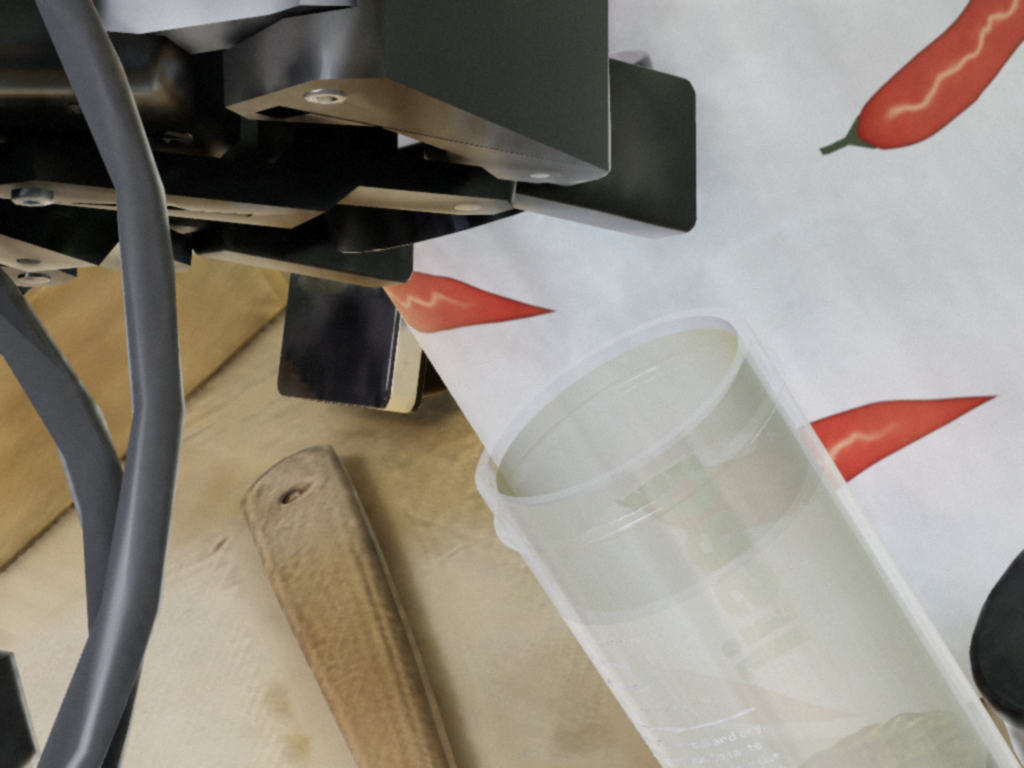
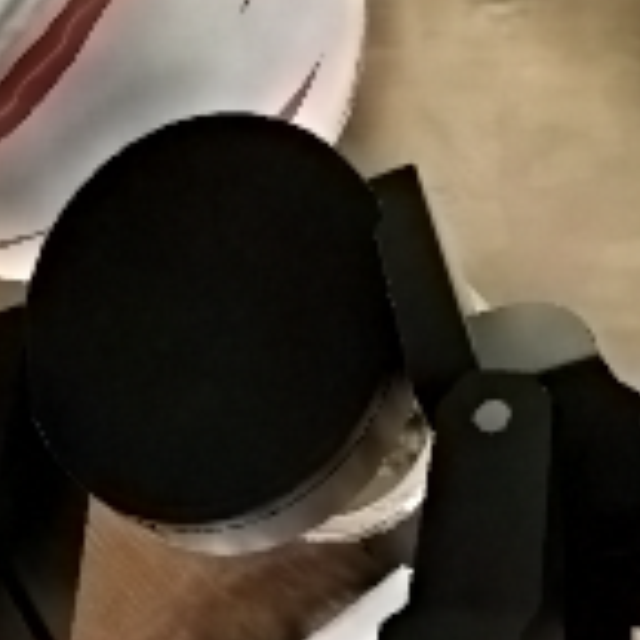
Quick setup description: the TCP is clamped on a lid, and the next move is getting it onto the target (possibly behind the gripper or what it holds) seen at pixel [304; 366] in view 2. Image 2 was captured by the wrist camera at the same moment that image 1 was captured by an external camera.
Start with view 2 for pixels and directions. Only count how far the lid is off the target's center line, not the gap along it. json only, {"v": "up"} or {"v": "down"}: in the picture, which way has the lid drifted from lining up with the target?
{"v": "up"}
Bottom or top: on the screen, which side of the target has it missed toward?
top
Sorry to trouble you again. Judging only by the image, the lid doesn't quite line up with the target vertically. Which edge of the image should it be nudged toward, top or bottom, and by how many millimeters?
Bottom, 4 mm
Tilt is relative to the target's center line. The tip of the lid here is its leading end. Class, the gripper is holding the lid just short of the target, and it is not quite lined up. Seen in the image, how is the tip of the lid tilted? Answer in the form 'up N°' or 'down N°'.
down 17°
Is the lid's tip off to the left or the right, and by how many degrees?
The right, 2°
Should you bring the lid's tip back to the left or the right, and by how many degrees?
The left, 2°
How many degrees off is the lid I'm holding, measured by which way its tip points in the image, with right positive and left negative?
2°
